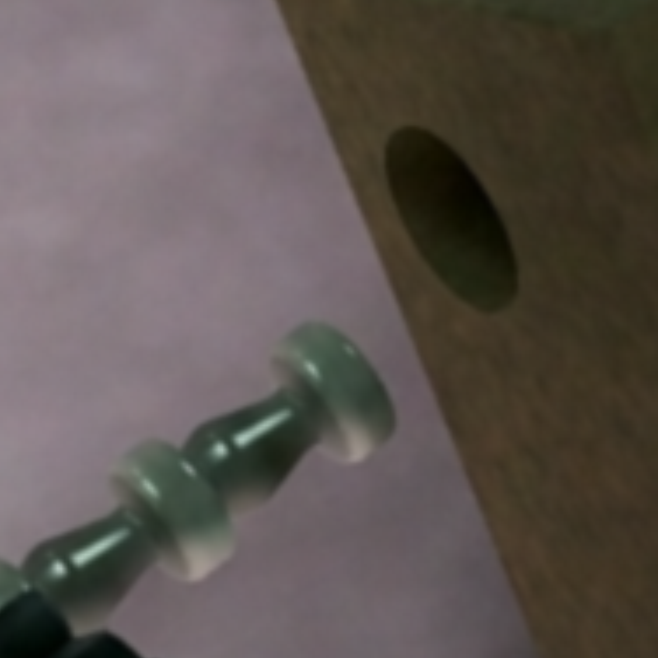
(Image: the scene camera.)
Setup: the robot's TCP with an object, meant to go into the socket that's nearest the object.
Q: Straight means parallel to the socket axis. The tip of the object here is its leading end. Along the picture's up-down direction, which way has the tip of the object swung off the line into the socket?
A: Upward

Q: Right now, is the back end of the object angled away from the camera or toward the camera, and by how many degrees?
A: Away from the camera, 6.4 degrees

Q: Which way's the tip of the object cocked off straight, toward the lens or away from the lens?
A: Toward

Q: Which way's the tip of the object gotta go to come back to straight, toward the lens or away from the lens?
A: Away

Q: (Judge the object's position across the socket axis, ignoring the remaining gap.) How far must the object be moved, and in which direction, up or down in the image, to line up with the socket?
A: 6.7 mm up

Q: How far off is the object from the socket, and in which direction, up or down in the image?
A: 6.7 mm down
